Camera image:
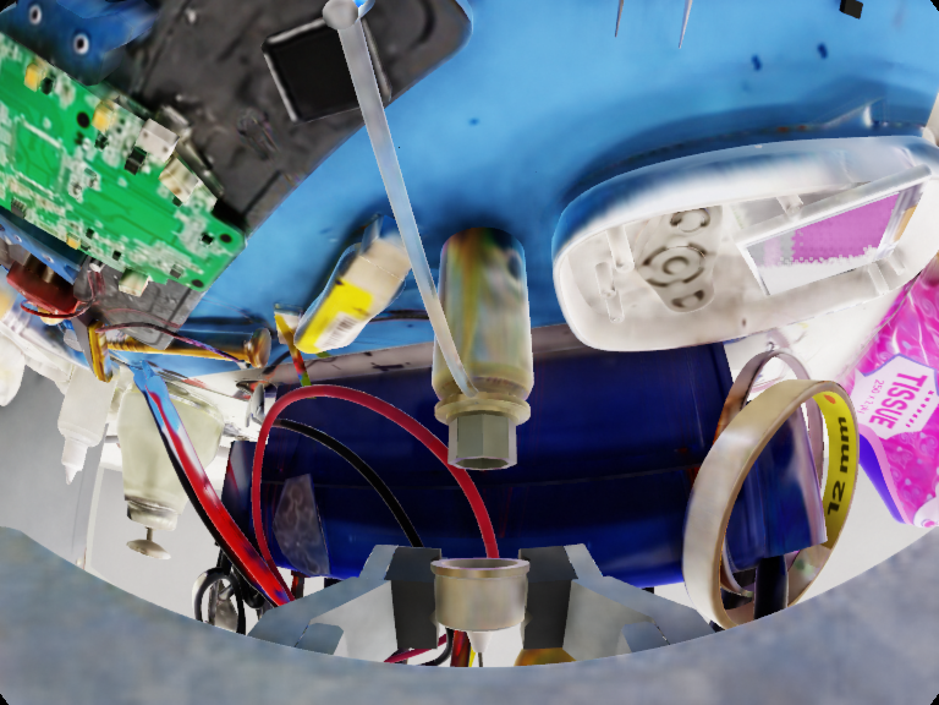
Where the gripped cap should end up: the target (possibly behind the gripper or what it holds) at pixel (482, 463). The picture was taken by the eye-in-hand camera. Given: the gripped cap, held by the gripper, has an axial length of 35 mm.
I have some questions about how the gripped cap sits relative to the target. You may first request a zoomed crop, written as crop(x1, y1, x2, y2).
crop(310, 335, 680, 705)
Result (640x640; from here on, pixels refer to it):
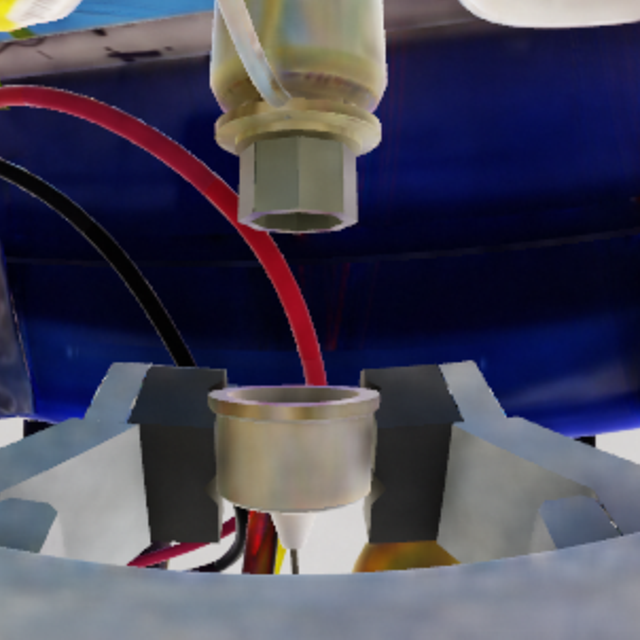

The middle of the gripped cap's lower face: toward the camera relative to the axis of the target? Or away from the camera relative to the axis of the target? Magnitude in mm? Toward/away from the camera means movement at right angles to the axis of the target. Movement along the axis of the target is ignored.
Away, 3.8 mm

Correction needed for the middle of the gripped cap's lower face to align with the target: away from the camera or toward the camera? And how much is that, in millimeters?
Toward, 3.8 mm

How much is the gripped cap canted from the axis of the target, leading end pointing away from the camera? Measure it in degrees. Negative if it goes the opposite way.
-5
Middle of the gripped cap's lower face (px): (294, 394)
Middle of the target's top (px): (297, 222)
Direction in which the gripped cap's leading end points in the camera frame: [0.00, -0.92, 0.39]
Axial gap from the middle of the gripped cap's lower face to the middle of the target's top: 20.1 mm
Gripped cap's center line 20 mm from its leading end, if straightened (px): (291, 556)
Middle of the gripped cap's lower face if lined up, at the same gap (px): (296, 395)
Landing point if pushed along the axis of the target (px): (295, 228)
